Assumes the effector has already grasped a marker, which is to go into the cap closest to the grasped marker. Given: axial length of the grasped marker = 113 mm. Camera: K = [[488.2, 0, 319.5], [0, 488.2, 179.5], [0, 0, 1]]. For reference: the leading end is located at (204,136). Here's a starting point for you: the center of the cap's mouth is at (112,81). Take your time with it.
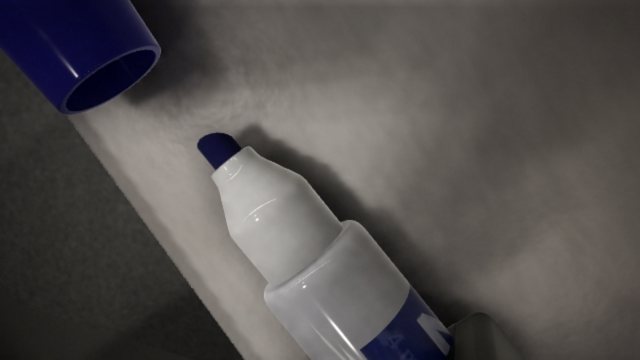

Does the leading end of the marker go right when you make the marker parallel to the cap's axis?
yes

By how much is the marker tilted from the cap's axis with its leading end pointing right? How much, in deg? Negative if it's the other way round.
-2

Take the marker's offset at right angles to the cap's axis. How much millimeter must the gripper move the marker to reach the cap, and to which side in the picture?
5.2 mm to the left

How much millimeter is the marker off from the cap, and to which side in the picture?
5.2 mm to the right

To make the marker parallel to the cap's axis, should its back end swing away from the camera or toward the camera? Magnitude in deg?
away, 3 deg

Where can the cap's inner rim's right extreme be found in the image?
(155,52)

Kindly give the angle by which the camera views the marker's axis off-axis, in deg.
81 deg

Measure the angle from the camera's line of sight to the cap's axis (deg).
74 deg

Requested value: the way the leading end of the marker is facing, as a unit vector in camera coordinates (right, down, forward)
[-0.63, -0.78, -0.06]

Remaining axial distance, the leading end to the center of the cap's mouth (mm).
12.9 mm

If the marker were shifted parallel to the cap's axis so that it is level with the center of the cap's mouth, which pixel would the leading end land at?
(145,58)

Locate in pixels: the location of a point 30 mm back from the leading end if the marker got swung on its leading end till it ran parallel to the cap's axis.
(333,306)
